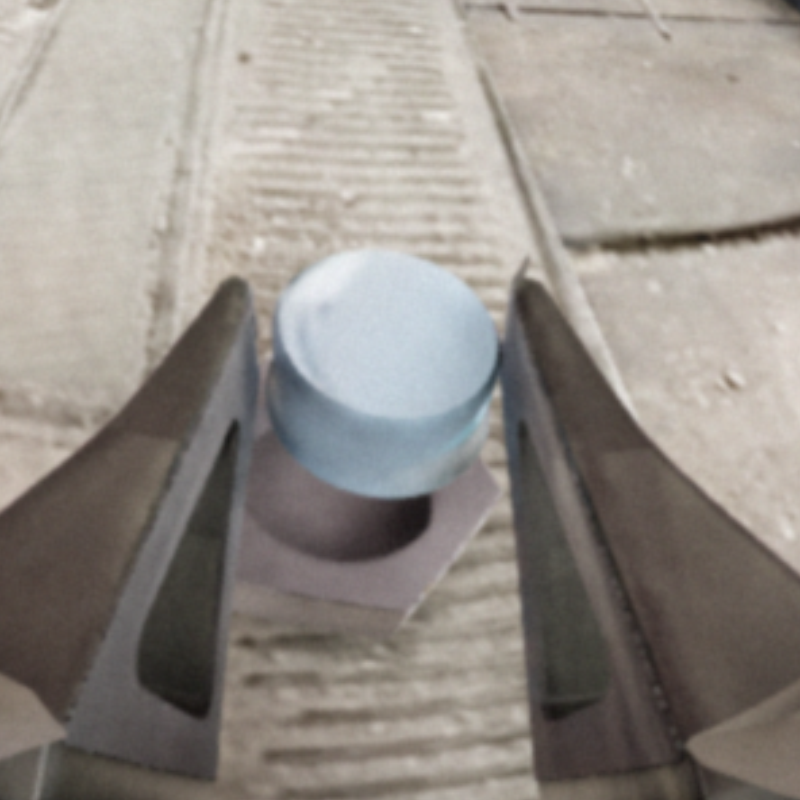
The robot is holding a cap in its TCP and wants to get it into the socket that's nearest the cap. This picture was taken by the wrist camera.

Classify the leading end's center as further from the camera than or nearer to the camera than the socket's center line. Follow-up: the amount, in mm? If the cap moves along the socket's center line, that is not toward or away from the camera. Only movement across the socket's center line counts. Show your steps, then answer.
Leading end at (377, 402), socket at (338, 469)
Gap along the axis ≈ 19.4 mm
Pushed straight in, it lands at (364, 454)
Its miss has a component of 20.0 px further from the camera
Scale that way ≈ 4.98 px/mm
Offset = 20.0 / 4.98 = 4.0 mm
So: 4.0 mm further
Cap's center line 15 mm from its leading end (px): (392, 349)
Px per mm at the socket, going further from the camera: 5.0
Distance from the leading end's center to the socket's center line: 5.5 mm
